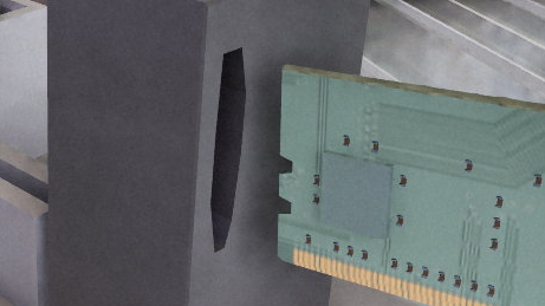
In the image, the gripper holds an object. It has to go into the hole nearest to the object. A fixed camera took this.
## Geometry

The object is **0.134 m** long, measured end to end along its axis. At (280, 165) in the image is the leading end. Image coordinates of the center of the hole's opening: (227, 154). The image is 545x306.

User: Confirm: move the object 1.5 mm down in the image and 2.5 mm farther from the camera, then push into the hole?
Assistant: Not yet. That move goes the wrong way. Tilt the object's rear end 9° down in the image and 6° closer to the camera, pivoting on its leading end. Shift the object 1.5 mm down in the image and 2.5 mm closer to the camera. Then guide it straight in.
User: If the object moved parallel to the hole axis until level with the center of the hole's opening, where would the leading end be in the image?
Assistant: (240, 148)
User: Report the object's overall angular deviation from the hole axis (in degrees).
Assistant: 11°
